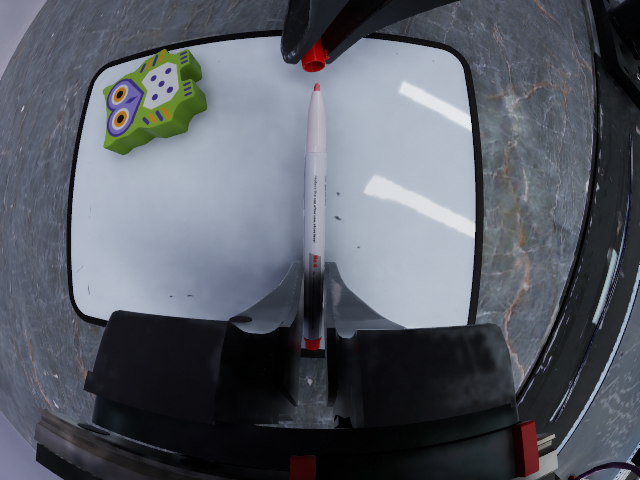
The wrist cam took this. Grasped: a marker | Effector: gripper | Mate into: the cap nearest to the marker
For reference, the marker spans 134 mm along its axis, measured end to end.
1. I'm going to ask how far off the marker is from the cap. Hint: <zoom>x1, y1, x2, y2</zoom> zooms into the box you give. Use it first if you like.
<zoom>270, 40, 380, 150</zoom>
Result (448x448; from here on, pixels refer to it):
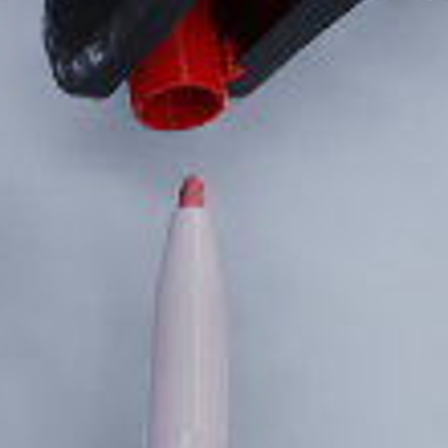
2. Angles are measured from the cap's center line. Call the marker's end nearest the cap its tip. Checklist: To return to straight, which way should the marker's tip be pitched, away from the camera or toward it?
The tip should be pitched 12° away from the camera.
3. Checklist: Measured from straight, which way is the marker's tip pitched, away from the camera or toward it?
The tip is pitched 12° toward the camera.
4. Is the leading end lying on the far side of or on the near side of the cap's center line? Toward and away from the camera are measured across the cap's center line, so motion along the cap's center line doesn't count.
Far side
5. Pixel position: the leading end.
(192, 176)
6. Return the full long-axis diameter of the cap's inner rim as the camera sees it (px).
80 px
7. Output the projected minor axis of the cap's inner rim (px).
41 px
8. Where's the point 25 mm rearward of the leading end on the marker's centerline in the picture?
(187, 391)
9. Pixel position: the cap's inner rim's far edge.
(183, 127)
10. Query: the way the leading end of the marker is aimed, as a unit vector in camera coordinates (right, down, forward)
[0.02, -0.97, -0.26]
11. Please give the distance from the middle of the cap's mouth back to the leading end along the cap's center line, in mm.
8 mm
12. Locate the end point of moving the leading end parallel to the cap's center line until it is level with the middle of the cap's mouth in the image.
(182, 120)
